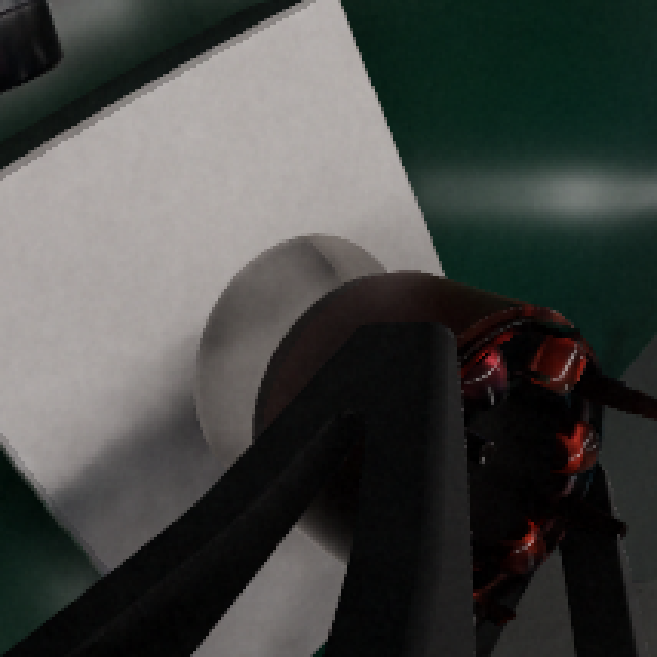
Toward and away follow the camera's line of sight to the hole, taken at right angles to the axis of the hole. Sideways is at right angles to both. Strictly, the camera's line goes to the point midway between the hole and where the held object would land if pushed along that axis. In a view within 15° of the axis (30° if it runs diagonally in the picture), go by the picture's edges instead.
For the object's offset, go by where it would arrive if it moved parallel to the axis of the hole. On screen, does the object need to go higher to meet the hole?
Yes

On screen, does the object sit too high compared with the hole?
No

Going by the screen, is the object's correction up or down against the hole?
The correction is up on the screen.

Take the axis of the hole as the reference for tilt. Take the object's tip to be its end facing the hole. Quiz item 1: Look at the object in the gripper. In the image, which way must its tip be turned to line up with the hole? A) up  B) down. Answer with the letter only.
B

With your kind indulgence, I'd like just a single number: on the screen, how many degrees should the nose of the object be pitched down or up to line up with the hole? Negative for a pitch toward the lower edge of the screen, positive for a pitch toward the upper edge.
-5°

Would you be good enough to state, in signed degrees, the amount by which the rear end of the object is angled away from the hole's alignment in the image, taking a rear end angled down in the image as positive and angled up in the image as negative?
+5°
